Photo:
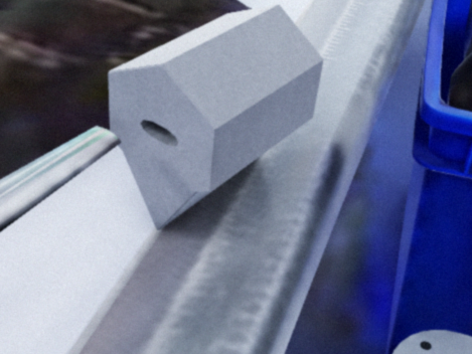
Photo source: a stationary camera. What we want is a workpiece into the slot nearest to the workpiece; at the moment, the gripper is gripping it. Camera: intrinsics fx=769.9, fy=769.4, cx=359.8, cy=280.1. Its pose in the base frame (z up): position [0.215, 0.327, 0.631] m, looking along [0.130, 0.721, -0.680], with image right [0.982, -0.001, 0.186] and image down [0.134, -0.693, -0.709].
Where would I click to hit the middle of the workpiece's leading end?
(110, 133)

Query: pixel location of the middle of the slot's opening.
(159, 133)

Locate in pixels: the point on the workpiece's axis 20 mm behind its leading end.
(41, 177)

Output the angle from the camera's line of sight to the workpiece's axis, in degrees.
55 degrees

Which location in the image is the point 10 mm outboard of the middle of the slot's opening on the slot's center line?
(128, 151)

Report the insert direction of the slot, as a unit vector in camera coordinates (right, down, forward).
[0.49, -0.53, 0.69]

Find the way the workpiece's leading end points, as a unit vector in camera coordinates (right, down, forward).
[0.49, -0.58, 0.65]

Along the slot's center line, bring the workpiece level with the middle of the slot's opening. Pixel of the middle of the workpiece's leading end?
(133, 120)

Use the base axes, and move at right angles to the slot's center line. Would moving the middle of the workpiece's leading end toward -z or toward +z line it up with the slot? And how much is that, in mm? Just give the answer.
+z, 0.2 mm

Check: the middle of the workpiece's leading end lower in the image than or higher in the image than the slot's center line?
Higher

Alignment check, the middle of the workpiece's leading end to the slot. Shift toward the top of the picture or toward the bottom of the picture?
Down

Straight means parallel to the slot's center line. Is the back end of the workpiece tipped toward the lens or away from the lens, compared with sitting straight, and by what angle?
Away from the lens, 2°

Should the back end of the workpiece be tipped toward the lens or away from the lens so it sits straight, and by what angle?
Toward the lens, 2°

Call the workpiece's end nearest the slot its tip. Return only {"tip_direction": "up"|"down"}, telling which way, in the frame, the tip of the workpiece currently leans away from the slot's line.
{"tip_direction": "up"}

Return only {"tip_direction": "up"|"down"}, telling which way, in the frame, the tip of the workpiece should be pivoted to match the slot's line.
{"tip_direction": "down"}

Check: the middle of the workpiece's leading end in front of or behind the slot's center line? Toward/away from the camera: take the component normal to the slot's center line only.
Behind

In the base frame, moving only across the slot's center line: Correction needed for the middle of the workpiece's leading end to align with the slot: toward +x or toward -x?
+x

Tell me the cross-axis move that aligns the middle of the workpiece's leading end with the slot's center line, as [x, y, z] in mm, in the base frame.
[6.6, -3.8, 0.2]

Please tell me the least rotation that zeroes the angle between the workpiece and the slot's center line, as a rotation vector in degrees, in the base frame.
[-3, 2, 0]

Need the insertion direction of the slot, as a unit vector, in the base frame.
[0.50, 0.87, 0.00]
